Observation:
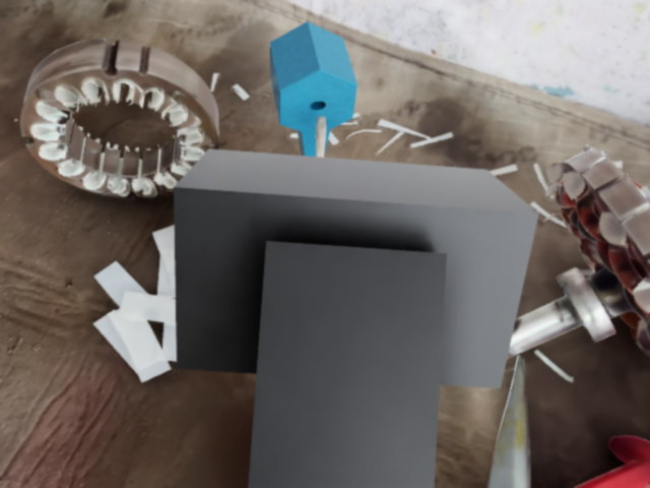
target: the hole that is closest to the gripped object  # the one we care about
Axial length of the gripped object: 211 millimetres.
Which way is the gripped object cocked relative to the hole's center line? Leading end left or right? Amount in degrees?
Right, 12°

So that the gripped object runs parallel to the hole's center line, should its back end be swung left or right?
Right

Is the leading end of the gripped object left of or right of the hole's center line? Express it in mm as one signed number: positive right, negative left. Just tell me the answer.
0.4

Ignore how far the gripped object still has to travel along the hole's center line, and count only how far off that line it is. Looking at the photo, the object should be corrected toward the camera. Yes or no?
No

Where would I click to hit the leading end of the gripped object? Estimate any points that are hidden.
(321, 116)

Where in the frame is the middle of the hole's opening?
(317, 105)

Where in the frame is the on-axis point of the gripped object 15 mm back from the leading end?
(320, 141)

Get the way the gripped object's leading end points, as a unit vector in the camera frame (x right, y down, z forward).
[0.03, -0.85, 0.52]

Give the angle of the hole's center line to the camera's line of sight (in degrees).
44°

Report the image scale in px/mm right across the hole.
2.1

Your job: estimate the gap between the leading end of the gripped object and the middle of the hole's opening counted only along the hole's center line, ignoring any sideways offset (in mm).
9.6 mm

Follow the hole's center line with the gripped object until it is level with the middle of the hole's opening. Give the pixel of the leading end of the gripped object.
(318, 102)

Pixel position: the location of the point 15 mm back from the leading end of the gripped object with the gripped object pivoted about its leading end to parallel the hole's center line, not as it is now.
(327, 140)

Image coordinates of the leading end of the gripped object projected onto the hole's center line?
(321, 120)
